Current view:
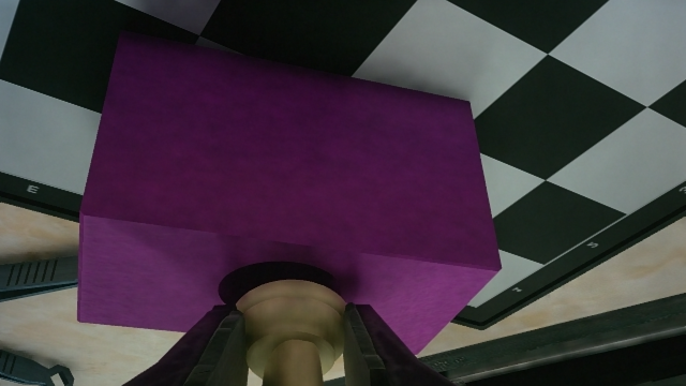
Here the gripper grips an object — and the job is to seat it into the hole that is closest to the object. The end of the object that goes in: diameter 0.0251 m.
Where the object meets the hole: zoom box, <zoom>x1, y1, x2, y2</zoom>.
<zoom>120, 86, 420, 386</zoom>
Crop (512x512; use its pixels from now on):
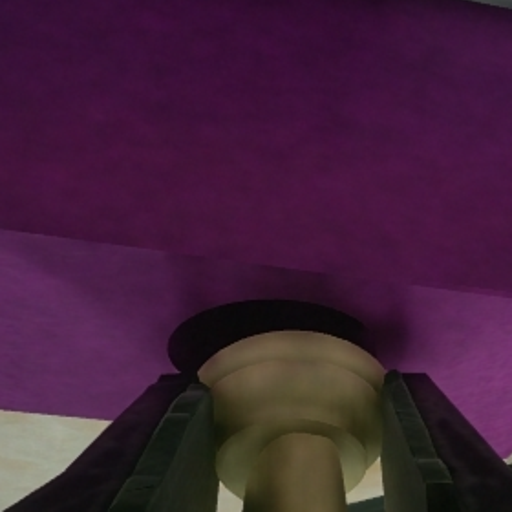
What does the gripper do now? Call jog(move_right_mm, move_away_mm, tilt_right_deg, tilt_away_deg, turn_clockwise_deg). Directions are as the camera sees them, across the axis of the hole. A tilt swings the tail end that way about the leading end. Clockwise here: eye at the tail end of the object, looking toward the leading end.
jog(-2.4, -1.6, 0, 12, 0)
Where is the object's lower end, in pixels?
(291, 394)
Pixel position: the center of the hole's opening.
(273, 352)
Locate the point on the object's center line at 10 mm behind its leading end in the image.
(291, 461)
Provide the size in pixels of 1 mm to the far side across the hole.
3.8
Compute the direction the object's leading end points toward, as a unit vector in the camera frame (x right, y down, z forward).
[-0.05, -0.66, 0.75]
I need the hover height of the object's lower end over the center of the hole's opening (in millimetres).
5.0
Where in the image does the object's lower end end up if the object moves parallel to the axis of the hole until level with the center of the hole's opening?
(292, 358)
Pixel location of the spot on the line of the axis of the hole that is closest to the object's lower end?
(272, 388)
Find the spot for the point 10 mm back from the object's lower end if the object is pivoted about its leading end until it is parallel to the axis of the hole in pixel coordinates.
(291, 470)
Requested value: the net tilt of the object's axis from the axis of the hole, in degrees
12
